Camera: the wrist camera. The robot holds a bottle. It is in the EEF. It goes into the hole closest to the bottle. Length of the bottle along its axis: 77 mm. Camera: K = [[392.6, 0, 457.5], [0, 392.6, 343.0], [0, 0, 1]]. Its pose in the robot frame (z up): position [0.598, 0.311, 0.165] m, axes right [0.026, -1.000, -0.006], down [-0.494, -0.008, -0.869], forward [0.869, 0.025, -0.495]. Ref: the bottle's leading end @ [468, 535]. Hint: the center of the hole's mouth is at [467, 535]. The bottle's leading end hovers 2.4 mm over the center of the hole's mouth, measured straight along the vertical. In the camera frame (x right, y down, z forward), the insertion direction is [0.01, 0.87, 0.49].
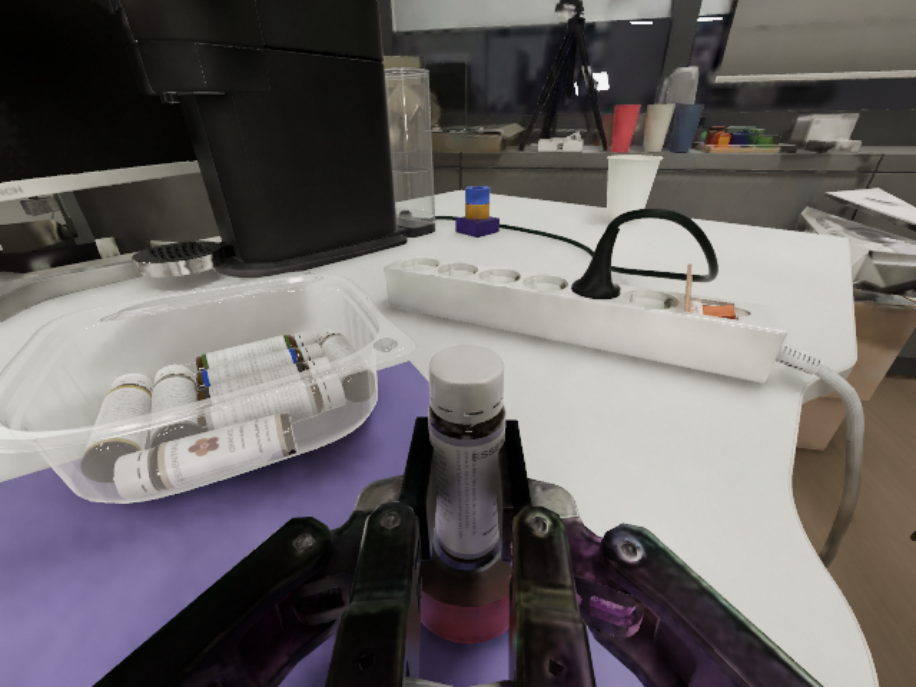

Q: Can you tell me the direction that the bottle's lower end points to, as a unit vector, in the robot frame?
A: [0.00, -0.01, -1.00]
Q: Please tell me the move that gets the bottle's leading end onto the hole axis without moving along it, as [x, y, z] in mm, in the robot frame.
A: [1.7, 0.2, 0.0]
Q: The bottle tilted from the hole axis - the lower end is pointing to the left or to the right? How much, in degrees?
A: Right, 1 deg
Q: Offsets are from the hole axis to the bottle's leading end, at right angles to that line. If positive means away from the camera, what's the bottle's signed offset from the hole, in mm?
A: -1.7 mm
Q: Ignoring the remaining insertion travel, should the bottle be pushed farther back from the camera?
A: Yes.
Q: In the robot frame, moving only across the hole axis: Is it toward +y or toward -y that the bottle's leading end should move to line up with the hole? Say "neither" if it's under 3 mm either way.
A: neither
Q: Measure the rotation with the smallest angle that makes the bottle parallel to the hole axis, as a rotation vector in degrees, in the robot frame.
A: [1, 0, 0]
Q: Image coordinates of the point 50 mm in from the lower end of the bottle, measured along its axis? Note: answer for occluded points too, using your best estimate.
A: [467, 434]
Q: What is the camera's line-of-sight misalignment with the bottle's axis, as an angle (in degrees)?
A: 34 deg
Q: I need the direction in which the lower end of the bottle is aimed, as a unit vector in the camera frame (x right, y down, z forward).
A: [0.02, 0.87, 0.49]
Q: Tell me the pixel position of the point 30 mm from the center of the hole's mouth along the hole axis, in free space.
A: [468, 480]
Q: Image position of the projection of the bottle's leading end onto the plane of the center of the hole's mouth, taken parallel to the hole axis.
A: [468, 539]
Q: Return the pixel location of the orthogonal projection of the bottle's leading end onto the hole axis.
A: [467, 531]
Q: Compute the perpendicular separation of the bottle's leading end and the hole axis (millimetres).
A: 1.7 mm
